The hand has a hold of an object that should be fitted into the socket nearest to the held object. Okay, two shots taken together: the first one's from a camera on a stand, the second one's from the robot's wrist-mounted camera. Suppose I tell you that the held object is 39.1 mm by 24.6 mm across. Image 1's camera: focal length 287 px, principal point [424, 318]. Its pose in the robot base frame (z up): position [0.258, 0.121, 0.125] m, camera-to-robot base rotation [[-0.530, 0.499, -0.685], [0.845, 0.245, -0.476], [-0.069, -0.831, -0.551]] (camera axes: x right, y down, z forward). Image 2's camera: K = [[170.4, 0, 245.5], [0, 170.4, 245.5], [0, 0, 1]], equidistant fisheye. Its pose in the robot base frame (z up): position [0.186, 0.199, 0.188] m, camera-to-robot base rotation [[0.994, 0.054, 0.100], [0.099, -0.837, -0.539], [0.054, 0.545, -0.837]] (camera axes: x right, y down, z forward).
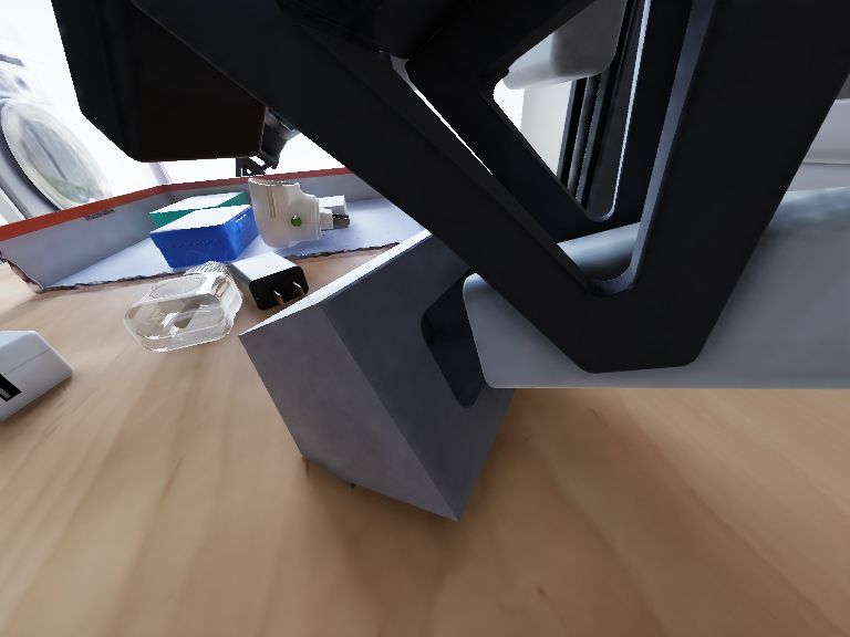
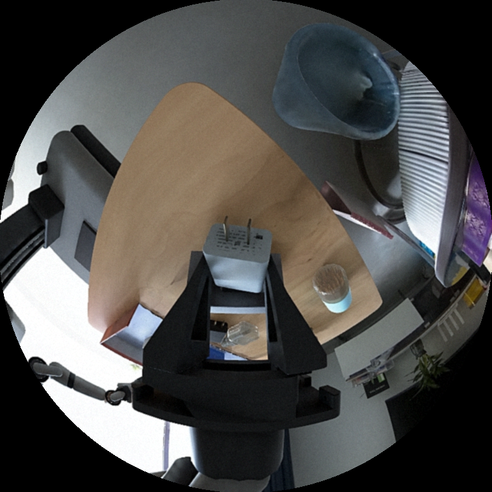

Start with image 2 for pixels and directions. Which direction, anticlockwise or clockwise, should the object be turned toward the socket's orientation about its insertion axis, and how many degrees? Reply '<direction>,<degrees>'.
anticlockwise,11
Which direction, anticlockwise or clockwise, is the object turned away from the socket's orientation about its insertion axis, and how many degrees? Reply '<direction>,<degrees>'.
clockwise,11
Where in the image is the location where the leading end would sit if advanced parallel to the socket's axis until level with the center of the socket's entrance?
[239, 278]
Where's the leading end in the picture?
[240, 276]
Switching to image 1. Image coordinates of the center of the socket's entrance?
[477, 323]
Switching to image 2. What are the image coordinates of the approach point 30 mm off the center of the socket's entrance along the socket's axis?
[247, 263]
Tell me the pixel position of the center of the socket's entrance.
[243, 278]
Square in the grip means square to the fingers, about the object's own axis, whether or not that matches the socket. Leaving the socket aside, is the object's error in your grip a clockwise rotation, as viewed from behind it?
Yes
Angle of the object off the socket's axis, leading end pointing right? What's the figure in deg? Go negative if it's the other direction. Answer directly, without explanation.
6
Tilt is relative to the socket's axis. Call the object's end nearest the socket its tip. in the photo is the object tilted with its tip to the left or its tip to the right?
right
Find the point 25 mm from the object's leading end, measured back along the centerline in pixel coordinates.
[239, 260]
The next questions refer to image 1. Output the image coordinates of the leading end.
[500, 312]
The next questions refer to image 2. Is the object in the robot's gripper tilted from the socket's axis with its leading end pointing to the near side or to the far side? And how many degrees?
near side, 4°
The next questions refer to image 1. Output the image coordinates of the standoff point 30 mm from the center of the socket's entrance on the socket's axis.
[613, 298]
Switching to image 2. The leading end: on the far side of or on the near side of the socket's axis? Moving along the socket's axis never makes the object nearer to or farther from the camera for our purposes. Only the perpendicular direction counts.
near side
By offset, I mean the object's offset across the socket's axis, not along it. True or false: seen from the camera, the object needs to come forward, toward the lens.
False
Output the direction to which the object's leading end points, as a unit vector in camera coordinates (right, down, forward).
[0.00, 0.58, 0.81]
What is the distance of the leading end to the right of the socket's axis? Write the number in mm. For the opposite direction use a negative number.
-3.2
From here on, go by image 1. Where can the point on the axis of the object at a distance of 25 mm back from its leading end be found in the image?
[618, 294]
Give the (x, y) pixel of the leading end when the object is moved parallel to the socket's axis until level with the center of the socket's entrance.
[482, 315]
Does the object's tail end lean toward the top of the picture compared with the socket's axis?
no
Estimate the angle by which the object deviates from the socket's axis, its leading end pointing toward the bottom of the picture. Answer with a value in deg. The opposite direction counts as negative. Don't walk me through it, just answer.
-3
